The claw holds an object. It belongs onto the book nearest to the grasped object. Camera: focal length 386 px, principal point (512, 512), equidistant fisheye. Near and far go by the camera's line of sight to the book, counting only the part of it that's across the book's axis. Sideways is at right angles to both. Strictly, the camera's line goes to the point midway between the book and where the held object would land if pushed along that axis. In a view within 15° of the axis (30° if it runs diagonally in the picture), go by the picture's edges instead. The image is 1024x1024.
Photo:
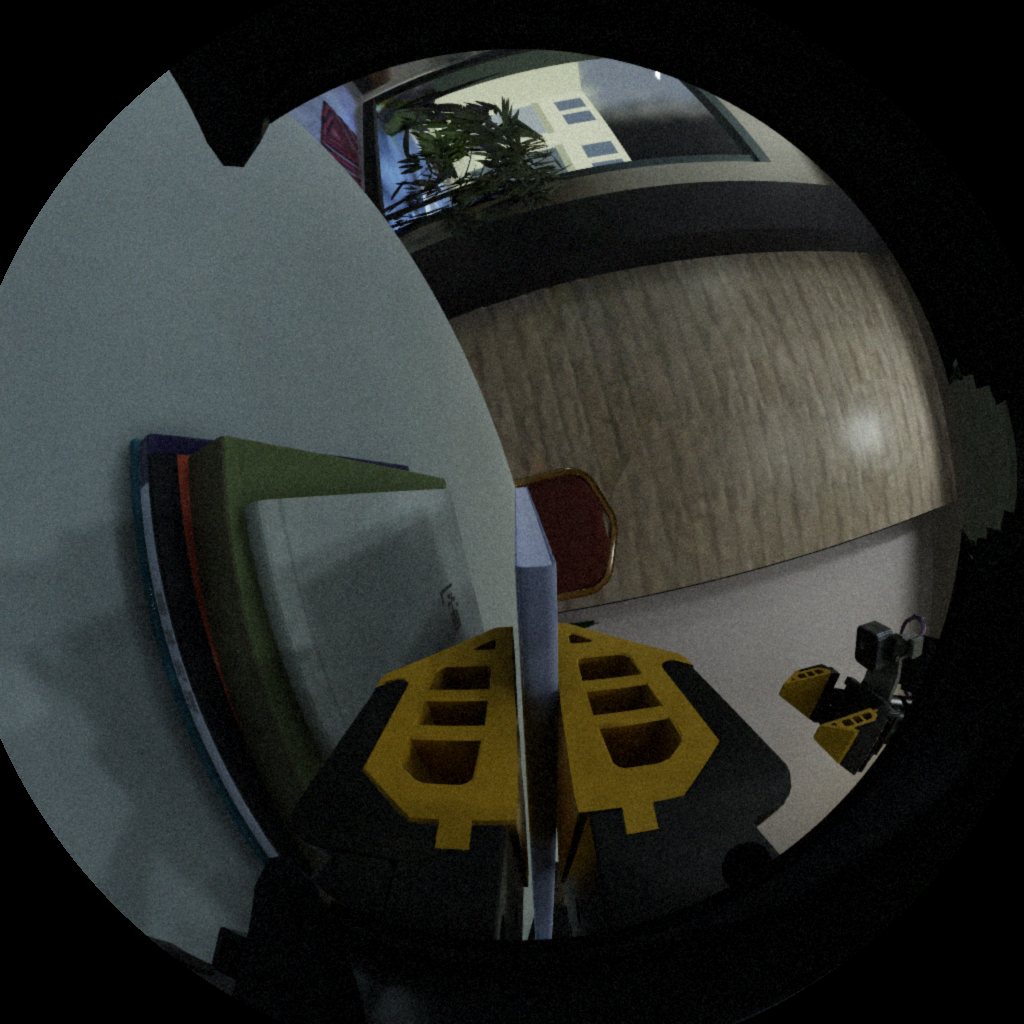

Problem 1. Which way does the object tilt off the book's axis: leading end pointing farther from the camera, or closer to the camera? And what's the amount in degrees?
Closer, 16°

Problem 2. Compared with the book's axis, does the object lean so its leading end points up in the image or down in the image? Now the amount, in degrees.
Up, 1°

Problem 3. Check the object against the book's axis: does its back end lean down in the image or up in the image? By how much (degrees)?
Down, 1°

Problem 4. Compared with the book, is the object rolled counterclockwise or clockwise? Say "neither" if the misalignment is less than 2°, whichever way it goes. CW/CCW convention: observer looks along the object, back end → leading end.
Counterclockwise

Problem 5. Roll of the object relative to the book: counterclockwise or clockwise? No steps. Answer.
Counterclockwise

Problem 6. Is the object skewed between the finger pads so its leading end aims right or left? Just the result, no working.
Left

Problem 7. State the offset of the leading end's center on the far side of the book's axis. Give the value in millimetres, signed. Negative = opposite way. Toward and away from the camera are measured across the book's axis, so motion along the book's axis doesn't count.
-3.8

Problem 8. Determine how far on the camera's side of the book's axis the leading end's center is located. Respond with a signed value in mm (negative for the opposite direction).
3.8

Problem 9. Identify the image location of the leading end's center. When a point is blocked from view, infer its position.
(527, 749)

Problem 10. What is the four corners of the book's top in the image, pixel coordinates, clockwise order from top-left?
(258, 498), (451, 487), (523, 769), (457, 942)

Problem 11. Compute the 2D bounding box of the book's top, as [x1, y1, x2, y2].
[258, 487, 523, 942]

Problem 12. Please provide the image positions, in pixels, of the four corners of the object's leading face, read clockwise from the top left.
(514, 486), (529, 782), (536, 968), (514, 568)

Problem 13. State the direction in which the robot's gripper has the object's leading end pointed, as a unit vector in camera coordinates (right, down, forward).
[-1.00, 0.05, 0.02]

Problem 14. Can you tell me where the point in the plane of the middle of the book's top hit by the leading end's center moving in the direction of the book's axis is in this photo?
(443, 749)
